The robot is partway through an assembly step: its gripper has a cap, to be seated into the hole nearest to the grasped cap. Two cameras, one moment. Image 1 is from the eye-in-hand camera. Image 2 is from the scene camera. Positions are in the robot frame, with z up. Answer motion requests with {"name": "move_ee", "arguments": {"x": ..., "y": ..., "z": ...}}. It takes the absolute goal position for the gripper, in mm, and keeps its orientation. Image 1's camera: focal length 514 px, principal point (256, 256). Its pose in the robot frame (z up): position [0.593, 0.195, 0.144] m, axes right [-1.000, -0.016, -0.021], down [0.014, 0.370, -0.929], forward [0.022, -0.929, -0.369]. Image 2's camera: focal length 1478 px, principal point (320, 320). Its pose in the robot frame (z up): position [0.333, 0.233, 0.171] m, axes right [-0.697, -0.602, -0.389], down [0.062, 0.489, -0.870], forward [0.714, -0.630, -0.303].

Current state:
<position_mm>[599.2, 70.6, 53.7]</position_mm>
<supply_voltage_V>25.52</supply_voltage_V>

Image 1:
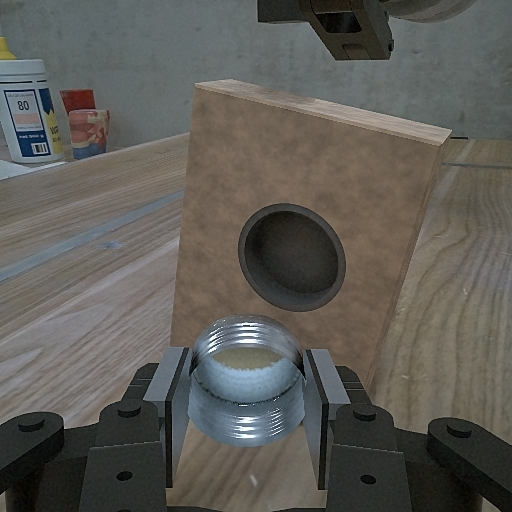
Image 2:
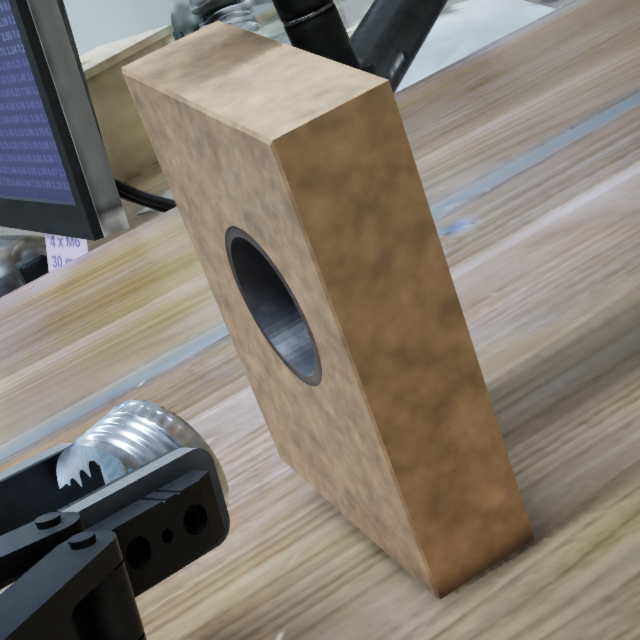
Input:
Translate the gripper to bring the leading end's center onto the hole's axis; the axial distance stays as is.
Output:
{"name": "move_ee", "arguments": {"x": 599.8, "y": 70.3, "z": 73.8}}
